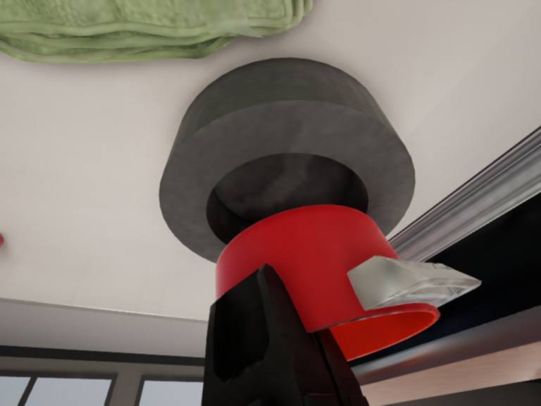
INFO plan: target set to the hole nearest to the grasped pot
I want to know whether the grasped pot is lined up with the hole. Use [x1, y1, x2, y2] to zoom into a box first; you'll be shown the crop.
[90, 90, 390, 390]
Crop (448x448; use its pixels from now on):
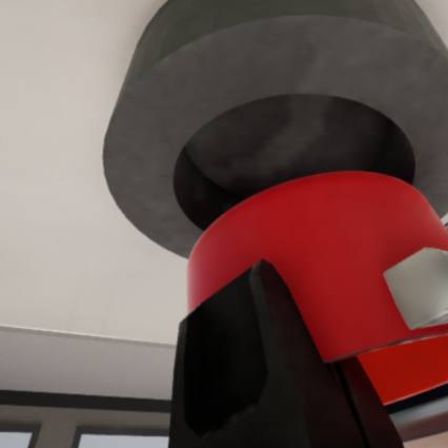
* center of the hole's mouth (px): [293, 190]
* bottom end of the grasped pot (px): [306, 240]
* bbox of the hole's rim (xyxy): [173, 93, 415, 251]
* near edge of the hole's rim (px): [281, 94]
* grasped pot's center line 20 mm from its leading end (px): [324, 297]
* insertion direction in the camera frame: [-0.04, -0.74, 0.67]
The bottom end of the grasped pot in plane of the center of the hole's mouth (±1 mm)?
no
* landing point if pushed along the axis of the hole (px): [301, 199]
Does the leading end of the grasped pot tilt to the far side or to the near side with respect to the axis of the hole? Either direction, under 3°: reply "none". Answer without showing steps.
near side
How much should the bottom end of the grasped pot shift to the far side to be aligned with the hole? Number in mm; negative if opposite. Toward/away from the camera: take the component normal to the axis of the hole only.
-6
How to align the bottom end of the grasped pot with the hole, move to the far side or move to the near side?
near side
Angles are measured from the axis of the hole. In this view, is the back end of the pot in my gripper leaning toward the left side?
No
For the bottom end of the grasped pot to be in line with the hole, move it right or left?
left
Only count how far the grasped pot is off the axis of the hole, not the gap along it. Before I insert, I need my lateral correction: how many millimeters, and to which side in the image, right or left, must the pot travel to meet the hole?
2 mm, left
